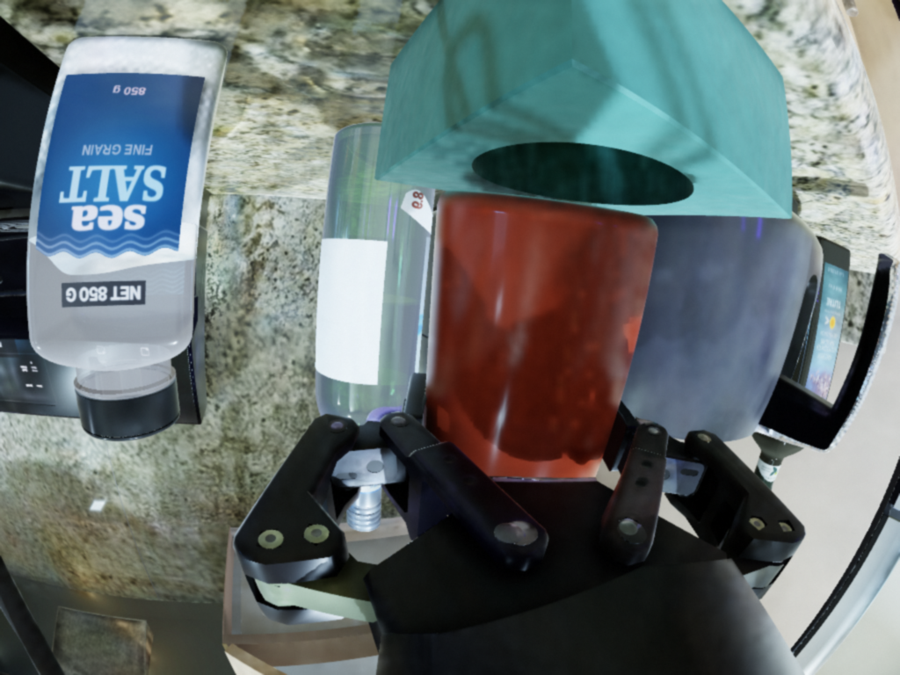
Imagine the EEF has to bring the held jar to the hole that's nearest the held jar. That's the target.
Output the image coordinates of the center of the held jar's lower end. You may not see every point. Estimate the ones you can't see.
[549, 199]

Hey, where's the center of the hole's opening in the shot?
[582, 180]

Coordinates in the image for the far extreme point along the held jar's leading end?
[553, 200]

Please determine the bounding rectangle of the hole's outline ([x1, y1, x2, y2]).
[472, 142, 693, 205]

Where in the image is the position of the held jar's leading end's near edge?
[543, 197]

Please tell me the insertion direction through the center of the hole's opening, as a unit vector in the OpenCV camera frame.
[0.10, -0.98, -0.18]

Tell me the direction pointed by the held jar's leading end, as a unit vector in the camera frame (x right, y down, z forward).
[0.07, -0.93, -0.36]

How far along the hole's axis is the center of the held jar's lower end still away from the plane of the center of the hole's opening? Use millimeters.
8.0 mm

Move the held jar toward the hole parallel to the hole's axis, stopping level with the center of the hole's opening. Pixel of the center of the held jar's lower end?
[551, 176]

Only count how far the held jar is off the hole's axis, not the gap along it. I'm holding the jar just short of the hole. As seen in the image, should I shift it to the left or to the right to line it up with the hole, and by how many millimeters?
To the right, 10.2 mm

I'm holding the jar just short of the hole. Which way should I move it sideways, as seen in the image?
Right.

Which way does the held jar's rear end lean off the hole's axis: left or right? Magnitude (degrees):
2° left

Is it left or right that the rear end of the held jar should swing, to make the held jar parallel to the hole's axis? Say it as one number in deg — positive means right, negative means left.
2

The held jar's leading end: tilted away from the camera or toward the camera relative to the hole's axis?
toward

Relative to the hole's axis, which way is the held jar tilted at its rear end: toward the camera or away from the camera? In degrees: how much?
11° away
